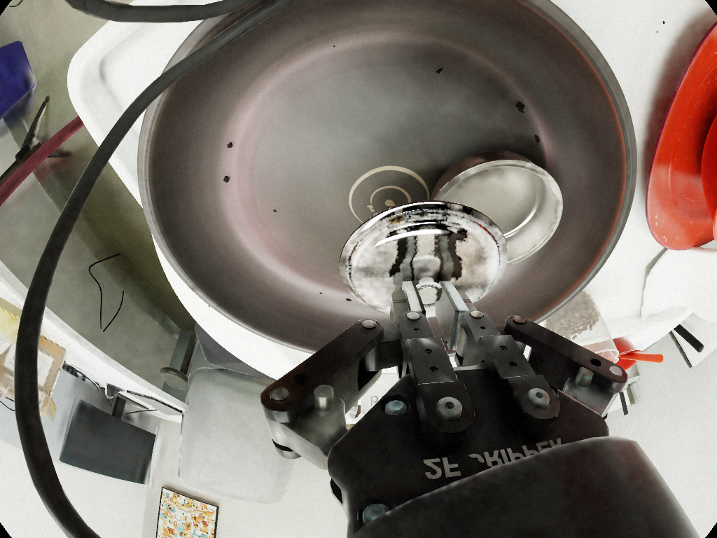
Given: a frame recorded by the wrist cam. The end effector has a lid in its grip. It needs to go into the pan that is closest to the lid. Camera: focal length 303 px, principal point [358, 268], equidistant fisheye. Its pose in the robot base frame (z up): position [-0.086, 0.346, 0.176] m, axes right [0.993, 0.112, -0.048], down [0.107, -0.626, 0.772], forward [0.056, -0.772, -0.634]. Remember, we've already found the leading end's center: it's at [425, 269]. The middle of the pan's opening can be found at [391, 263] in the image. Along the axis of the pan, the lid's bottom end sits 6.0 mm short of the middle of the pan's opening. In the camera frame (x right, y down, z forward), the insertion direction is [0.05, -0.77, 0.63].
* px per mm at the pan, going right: 1.7
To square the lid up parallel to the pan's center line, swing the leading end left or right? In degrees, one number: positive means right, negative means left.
0
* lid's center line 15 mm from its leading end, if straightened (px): [427, 291]
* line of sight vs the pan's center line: 50°
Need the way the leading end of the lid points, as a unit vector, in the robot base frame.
[0.01, -0.04, -1.00]
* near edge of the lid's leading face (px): [423, 199]
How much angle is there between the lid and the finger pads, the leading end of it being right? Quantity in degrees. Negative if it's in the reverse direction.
2
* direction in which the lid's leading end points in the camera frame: [0.05, -0.75, 0.66]
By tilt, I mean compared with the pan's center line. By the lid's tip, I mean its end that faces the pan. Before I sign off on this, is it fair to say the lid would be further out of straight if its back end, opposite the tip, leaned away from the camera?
No
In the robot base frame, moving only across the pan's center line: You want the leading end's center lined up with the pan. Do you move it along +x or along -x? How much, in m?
-x, 0.018 m
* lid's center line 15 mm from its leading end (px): [427, 290]
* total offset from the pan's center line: 0.019 m
